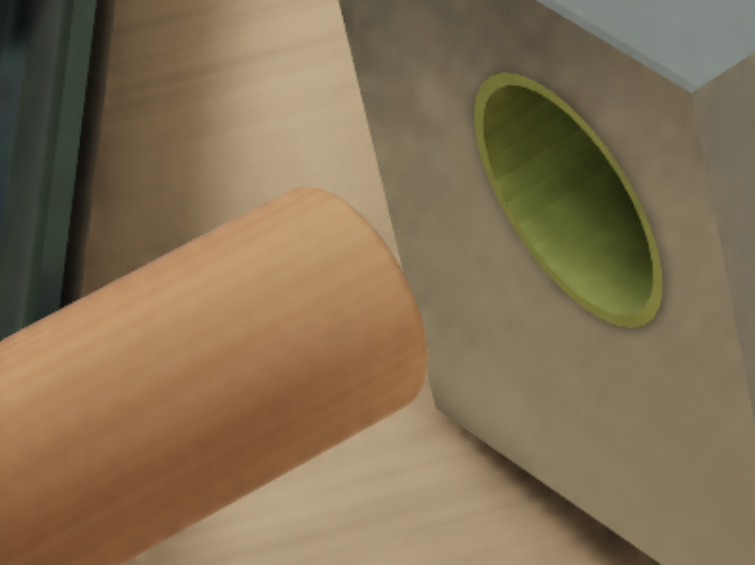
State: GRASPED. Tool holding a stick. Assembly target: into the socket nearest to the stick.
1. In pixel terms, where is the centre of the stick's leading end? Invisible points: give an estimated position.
(358, 292)
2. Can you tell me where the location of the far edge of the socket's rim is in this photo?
(521, 229)
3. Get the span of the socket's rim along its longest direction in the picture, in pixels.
263 px
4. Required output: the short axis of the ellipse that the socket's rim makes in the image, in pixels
110 px
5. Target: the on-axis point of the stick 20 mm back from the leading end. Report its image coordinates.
(187, 384)
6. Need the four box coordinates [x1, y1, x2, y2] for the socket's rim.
[483, 85, 652, 314]
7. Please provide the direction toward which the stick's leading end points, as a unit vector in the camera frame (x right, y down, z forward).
[0.76, -0.41, 0.50]
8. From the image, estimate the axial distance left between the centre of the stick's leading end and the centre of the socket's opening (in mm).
21.6 mm
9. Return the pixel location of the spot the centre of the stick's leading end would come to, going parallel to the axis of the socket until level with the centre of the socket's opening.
(533, 181)
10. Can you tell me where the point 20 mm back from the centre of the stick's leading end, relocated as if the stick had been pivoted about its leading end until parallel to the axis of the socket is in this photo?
(190, 399)
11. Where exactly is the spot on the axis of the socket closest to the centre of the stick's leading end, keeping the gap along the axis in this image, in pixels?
(391, 313)
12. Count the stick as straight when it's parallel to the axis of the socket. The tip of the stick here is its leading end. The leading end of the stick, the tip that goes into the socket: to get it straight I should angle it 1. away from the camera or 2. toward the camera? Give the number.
2
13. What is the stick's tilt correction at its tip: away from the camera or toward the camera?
The tip needs 3.5° toward the camera.
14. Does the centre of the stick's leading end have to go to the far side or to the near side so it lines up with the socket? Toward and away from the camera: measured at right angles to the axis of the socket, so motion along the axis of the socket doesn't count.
near side
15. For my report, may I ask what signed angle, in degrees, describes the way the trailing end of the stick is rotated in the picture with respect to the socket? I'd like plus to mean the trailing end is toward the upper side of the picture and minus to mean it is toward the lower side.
+3.7°
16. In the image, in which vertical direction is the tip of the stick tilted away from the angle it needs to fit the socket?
Down
